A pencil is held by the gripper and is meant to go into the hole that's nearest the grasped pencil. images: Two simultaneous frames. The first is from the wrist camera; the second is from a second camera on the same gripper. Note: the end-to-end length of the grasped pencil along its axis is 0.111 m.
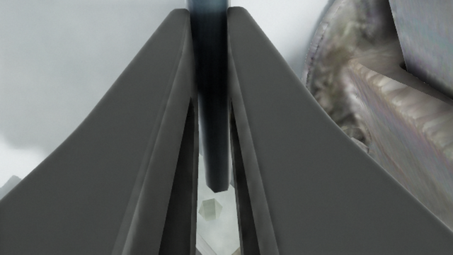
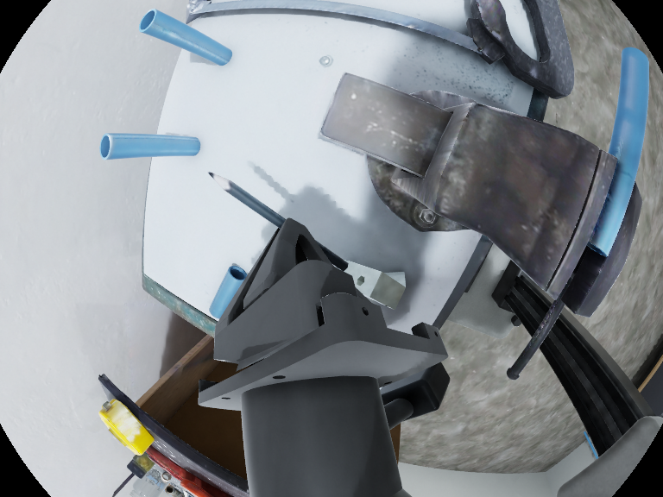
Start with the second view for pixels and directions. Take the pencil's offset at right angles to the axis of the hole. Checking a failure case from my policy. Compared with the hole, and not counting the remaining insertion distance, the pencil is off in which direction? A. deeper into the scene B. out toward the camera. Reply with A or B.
B

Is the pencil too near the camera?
Yes
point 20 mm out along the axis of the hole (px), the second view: [342, 270]
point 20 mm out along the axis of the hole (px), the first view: [208, 185]
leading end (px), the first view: [218, 182]
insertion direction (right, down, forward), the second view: [0.71, 0.44, 0.55]

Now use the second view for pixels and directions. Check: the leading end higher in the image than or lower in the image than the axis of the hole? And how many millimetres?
higher, 3.0 mm

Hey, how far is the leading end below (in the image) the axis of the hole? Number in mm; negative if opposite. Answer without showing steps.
-3.0

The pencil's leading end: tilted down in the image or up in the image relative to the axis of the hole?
down
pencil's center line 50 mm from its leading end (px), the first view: [210, 33]
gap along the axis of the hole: 20.9 mm
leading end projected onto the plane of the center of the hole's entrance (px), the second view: [363, 277]
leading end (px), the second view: [345, 266]

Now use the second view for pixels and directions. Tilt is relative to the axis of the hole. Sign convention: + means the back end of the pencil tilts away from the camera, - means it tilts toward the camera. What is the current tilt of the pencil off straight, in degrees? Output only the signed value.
+6

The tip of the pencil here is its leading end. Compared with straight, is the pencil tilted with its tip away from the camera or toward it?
It's tilted with its tip toward the camera.
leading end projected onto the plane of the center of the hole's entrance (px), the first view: [219, 207]
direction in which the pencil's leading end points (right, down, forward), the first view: [0.01, 0.66, 0.75]
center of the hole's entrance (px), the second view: [360, 280]
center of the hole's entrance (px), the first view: [210, 209]

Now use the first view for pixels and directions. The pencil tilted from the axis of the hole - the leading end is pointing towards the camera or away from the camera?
towards

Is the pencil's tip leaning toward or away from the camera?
It's leaning toward the camera.

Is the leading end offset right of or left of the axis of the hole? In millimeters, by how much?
right, 3.2 mm

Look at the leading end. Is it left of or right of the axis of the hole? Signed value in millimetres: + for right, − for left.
+3.2
